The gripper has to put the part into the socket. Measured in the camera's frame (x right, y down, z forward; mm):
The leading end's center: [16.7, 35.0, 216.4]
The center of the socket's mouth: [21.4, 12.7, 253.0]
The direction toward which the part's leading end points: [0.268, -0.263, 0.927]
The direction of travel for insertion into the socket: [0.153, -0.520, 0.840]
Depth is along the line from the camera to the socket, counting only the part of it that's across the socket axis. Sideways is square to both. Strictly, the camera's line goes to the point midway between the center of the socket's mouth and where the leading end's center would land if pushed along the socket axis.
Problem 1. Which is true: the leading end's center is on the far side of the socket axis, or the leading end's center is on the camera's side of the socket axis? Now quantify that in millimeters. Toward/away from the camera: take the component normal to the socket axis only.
0.4 mm to the camera's side

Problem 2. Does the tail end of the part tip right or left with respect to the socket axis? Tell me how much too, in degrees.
8° left

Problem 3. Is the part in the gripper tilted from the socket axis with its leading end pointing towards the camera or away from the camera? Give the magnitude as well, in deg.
15° away

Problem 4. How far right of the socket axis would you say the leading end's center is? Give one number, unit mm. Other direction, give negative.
1.9
